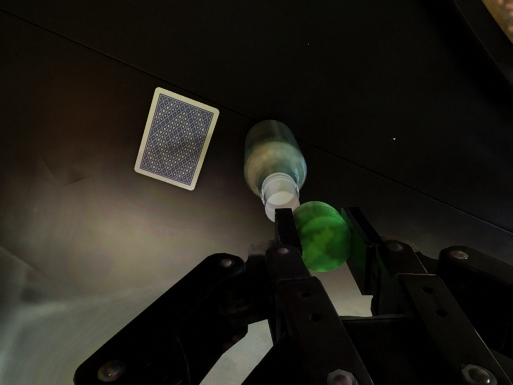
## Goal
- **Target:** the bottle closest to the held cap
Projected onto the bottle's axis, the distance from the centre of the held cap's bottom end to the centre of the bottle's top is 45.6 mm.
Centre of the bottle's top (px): [282, 207]
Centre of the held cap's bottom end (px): [313, 226]
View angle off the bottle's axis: 24°
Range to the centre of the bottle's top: 22.2 cm
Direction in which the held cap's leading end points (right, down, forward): [-0.02, -0.24, 0.97]
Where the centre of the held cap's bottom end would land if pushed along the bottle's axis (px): [301, 191]
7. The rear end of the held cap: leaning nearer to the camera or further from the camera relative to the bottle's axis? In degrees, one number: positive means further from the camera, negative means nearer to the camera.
-7
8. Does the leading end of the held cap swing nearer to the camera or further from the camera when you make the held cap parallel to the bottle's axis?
Nearer
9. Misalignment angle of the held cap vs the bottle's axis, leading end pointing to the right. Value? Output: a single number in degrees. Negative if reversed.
-3
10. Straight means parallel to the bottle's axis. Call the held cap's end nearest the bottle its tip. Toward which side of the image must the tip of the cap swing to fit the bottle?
Right
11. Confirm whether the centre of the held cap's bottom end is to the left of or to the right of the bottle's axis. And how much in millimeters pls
Right, 13 mm
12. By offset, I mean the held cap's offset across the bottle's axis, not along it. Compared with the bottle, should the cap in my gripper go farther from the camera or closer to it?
It should go farther from the camera.
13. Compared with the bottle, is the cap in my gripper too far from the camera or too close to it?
It's too close to the camera.
